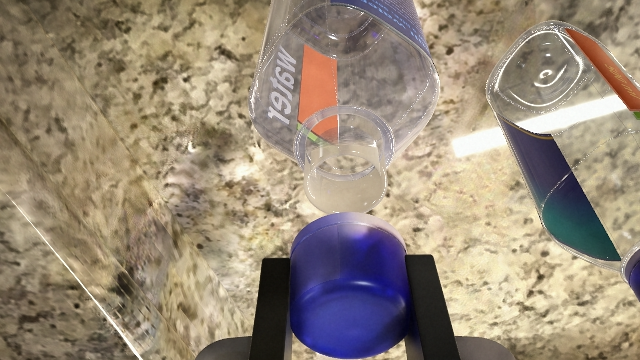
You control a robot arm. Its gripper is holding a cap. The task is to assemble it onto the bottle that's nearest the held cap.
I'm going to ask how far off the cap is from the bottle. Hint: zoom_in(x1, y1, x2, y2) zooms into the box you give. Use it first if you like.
zoom_in(190, 80, 470, 360)
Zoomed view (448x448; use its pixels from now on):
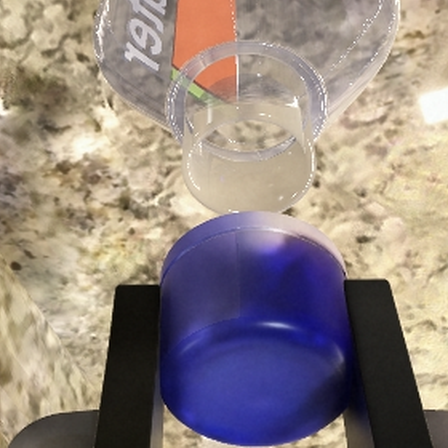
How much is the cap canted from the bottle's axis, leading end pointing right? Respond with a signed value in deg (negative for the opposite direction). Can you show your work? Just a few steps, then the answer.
Leading end at (252, 280)
20 mm back along its center line: (257, 376)
If it were straight, that would be at (256, 375)
The difference has a component of 1.5 px right
At about 6.75 px/mm, that's 1.5 / 6.75 = 0.2 mm
Its back end leans asin(0.2 / 20) = 1° that way, so its leading end points left
Answer: -1
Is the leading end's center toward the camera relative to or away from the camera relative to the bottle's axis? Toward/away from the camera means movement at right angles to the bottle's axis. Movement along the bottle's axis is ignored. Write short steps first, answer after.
Leading end at (252, 280), bottle at (248, 168)
Gap along the axis ≈ 26.9 mm
Pushed straight on, it lands at (249, 179)
Its miss has a component of 11.7 px away from the camera
Scale that way ≈ 4.19 px/mm
Offset = 11.7 / 4.19 = 2.8 mm
Answer: Away
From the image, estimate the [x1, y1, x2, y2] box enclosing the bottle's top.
[180, 112, 315, 218]
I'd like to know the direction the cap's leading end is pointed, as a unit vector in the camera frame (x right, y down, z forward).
[0.00, -0.60, 0.80]
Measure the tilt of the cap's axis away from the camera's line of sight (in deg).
45°
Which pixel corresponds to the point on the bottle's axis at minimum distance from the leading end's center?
(252, 268)
